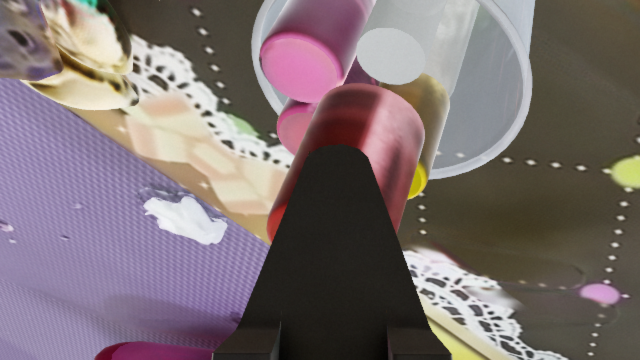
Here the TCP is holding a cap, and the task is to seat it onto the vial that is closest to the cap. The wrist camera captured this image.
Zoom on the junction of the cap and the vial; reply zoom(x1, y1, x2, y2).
zoom(280, 0, 510, 230)
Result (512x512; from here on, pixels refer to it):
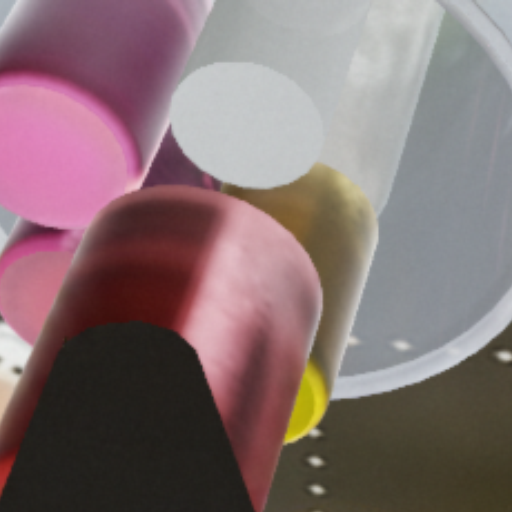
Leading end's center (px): [199, 281]
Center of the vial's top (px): [245, 126]
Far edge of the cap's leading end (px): [169, 357]
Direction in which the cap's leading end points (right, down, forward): [0.30, -0.73, 0.62]
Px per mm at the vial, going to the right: 12.7
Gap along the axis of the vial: 23 mm
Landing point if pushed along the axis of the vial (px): [277, 80]
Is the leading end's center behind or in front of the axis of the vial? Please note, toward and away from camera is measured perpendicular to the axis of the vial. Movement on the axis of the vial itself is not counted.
In front
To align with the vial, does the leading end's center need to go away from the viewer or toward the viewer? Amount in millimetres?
Away, 5 mm
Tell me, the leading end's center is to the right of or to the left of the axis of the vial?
Right
